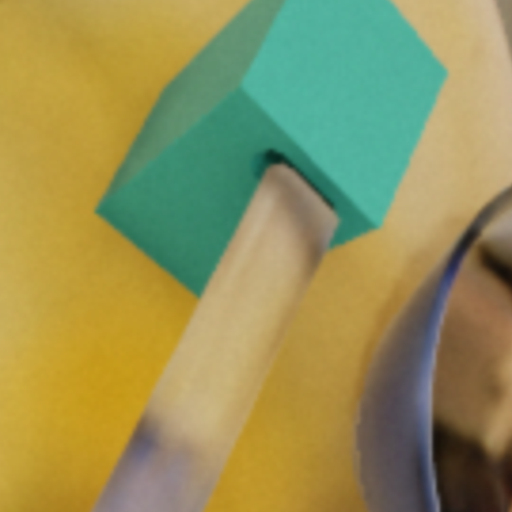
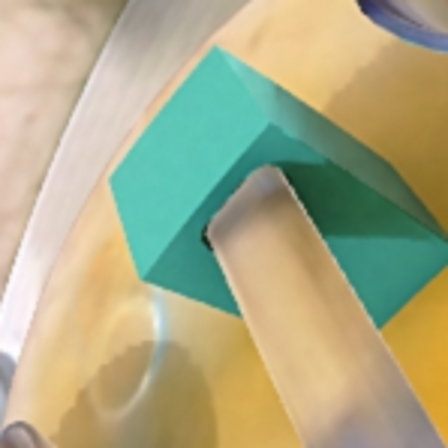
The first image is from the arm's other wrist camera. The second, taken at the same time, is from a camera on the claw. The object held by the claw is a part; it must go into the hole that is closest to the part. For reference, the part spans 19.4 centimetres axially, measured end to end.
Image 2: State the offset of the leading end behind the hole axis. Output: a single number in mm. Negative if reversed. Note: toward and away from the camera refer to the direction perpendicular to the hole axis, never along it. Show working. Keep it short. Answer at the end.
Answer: Image 2: leading end at (244, 204), hole at (245, 209)
Image 1: leading end at (302, 198), hole at (293, 190)
Let g be the gap along the axis, d the offset away from image 2's camera, and s the offset to the right in image 2
s ≈ 0.3 mm
In image 2 it looks -1.0 mm out along the axis: 0.6 g + 0.8 d = -1.0
In image 1 it looks 2.3 mm across the axis (right is positive): -0.79 d + 0.61 s = 2.3
Solving: g = 1.9 mm, d = -2.7 mm
=> -2.7
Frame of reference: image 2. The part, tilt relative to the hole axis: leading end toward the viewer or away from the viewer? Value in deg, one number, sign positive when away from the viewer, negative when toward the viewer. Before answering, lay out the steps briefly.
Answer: If it were straight, the part would be seen about 36° from end-on
It's seen about 37° from end-on
Its rear end leans 37 - 36 = 1° away from the viewer, so its leading end points toward the viewer
=> -1
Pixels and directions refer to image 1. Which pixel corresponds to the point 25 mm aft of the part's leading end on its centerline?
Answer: (250, 304)
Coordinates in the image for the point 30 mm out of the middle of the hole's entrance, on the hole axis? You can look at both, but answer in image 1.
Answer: (232, 316)
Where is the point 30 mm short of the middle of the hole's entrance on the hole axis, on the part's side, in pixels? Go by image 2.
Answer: (297, 307)
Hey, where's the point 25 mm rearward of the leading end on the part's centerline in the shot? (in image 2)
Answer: (287, 286)
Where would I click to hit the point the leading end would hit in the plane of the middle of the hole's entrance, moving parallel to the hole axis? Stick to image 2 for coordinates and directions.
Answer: (241, 199)
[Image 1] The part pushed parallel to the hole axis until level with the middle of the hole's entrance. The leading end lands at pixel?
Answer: (306, 190)
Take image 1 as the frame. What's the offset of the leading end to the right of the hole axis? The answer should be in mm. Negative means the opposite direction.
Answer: 2.3
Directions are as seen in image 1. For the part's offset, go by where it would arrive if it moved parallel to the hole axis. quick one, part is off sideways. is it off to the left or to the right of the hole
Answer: to the right
